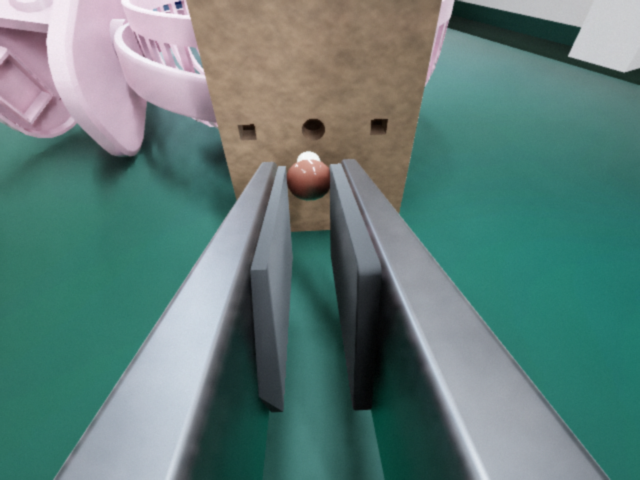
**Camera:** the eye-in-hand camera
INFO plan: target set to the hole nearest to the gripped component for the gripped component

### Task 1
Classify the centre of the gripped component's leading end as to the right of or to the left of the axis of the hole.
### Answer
left
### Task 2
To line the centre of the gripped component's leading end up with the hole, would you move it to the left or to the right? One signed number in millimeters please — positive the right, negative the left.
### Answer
2
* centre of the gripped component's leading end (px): (308, 162)
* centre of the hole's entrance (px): (313, 129)
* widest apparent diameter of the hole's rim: 24 px
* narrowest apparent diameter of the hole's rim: 22 px
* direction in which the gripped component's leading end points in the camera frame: [-0.05, -0.70, 0.71]
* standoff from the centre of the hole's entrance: 20 mm
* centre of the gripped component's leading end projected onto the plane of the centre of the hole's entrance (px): (307, 130)
